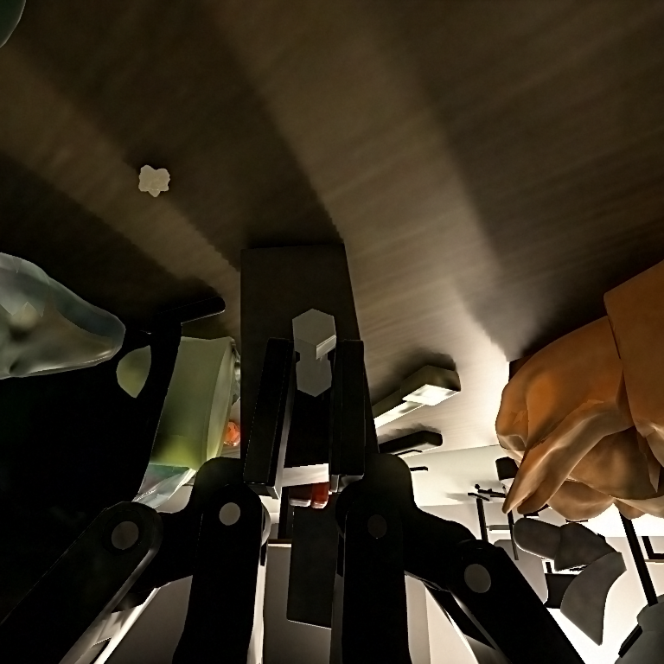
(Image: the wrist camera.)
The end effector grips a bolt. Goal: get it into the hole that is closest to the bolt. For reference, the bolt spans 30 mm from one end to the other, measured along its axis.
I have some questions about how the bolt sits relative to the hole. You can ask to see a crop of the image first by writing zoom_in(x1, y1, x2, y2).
zoom_in(240, 350, 360, 470)
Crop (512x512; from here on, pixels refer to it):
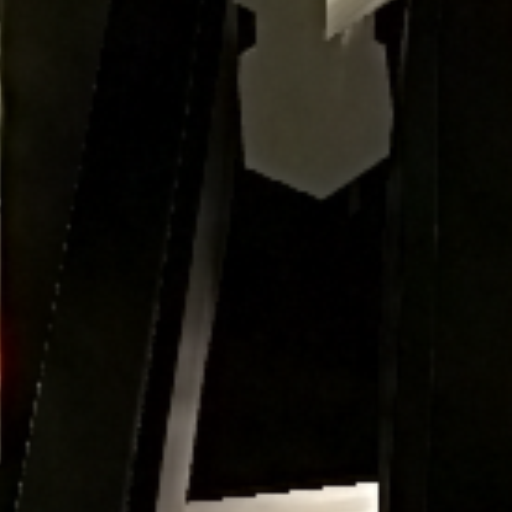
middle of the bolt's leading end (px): (314, 126)
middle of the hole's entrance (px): (278, 174)
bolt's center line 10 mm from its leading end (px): (315, 61)
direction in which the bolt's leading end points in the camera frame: [-0.04, 0.54, 0.84]
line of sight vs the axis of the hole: 21°
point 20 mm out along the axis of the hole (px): (271, 53)
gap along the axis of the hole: 0.1 cm
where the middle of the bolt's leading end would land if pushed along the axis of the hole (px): (314, 132)
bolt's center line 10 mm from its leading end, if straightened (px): (313, 67)
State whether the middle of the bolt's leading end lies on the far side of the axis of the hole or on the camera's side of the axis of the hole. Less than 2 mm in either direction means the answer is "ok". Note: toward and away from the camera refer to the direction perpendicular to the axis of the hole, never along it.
far side
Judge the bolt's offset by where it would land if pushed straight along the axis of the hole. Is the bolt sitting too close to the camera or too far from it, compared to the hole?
Too far
